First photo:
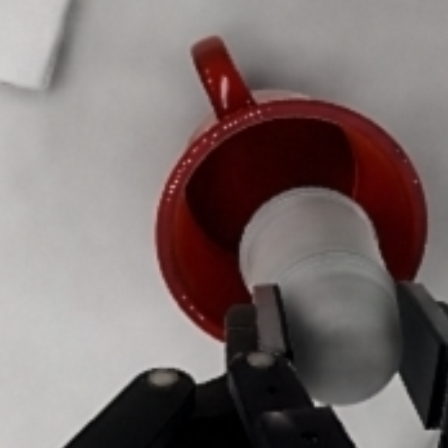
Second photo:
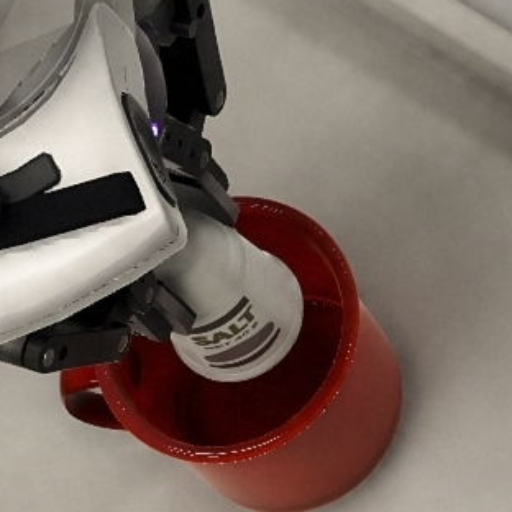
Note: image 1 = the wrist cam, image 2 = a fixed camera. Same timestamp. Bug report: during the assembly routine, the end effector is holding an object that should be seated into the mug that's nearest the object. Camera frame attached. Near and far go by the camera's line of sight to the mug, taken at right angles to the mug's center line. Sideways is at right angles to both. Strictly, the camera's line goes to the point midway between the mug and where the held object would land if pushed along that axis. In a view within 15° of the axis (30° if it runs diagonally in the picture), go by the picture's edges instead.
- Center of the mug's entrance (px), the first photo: [296, 239]
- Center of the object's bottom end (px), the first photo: [308, 254]
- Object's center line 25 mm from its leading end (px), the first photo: [321, 284]
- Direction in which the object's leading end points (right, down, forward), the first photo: [-0.02, -0.36, 0.93]
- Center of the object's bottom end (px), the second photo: [237, 315]
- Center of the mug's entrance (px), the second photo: [223, 325]
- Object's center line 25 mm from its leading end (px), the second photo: [212, 290]
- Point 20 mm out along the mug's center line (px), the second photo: [204, 305]
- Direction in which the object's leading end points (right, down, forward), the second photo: [0.34, 0.34, 0.88]
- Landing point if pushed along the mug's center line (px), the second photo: [239, 318]
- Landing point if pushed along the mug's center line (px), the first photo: [307, 251]
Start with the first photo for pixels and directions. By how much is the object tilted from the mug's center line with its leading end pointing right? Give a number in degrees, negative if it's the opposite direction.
0
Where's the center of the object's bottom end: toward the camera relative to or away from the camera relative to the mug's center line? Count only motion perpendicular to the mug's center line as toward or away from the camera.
Away
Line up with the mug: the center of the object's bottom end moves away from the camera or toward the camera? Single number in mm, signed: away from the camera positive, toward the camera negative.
-5.4
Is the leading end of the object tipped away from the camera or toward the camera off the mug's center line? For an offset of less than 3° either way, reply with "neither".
neither
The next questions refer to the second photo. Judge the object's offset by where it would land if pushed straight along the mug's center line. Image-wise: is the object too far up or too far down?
Too far up
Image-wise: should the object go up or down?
Down
